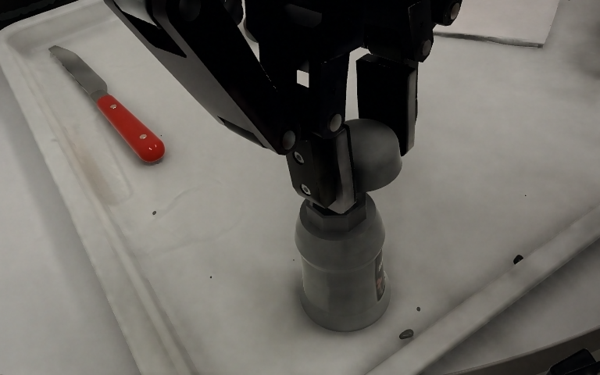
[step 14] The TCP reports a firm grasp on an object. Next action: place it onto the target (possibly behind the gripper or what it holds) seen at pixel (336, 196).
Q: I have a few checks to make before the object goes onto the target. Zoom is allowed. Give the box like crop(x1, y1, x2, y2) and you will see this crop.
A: crop(290, 70, 500, 280)
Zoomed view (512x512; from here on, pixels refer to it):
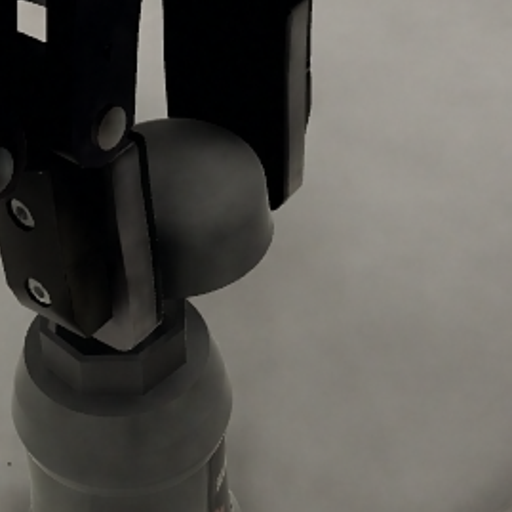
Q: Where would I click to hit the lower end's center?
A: x=171, y=228
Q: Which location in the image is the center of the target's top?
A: x=112, y=307
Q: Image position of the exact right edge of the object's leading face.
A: x=273, y=218
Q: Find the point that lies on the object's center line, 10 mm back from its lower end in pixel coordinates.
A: x=167, y=177
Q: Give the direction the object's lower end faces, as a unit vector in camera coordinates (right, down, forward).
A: [0.14, 0.72, 0.68]
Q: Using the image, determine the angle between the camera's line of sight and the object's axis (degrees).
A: 49
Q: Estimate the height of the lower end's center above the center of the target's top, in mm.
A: 15.0
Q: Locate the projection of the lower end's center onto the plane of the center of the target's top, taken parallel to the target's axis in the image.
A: x=173, y=296
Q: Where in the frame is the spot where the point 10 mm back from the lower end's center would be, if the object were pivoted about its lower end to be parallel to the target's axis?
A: x=169, y=178
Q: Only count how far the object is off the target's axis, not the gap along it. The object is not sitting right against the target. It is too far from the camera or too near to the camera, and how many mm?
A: Too far from the camera, by 1.6 mm.
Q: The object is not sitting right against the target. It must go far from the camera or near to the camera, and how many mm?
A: Near to the camera, by 1.6 mm.
